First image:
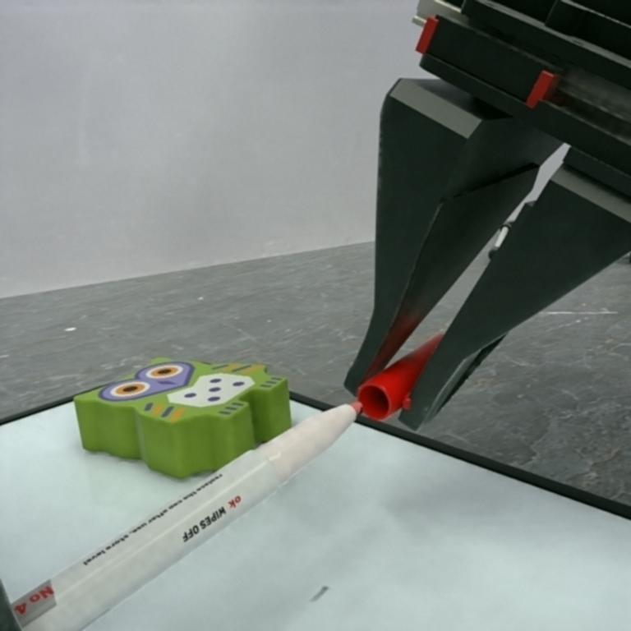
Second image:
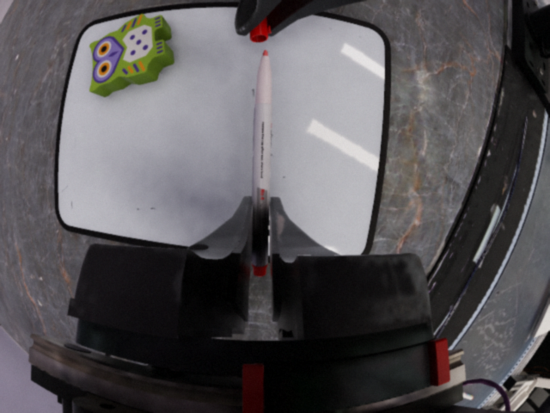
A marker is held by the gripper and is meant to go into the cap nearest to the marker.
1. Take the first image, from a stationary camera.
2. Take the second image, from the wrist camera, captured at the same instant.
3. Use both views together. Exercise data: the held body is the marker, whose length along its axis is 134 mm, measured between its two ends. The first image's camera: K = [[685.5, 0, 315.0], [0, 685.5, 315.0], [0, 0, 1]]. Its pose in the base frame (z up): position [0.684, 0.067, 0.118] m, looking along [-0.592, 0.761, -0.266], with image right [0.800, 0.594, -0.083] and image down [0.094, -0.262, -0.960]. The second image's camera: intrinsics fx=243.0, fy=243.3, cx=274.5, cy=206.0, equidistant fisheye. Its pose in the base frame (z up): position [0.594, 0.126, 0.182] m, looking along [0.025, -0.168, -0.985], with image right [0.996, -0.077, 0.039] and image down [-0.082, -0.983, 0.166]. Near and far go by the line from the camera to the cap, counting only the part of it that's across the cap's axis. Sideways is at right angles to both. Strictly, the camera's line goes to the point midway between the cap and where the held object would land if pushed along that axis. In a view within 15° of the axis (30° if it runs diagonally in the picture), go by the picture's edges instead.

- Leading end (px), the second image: [265, 50]
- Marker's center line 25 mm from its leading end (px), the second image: [263, 91]
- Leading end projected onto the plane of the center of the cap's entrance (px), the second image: [264, 35]
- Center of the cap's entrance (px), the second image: [259, 38]

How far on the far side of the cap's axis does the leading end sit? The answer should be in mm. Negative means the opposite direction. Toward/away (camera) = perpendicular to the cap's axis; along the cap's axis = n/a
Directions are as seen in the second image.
-4

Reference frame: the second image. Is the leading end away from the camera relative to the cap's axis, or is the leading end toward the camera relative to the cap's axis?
Toward
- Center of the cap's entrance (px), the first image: [374, 401]
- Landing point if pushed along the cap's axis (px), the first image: [383, 389]
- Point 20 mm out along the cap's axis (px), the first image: [328, 433]
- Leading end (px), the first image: [361, 405]
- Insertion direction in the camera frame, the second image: [-0.08, -0.98, -0.18]
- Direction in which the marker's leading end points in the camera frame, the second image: [0.03, -0.97, -0.25]
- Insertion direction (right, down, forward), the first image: [0.59, -0.28, 0.76]

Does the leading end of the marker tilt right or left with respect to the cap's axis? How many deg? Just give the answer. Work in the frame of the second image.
6° right

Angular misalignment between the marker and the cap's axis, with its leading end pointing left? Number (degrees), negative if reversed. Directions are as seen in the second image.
-6
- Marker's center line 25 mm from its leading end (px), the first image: [288, 454]
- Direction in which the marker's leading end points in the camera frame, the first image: [0.67, -0.33, 0.67]
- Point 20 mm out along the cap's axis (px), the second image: [261, 68]

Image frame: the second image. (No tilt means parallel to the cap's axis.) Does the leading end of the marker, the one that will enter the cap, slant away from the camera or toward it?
toward

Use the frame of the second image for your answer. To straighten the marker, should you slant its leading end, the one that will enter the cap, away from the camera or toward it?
away
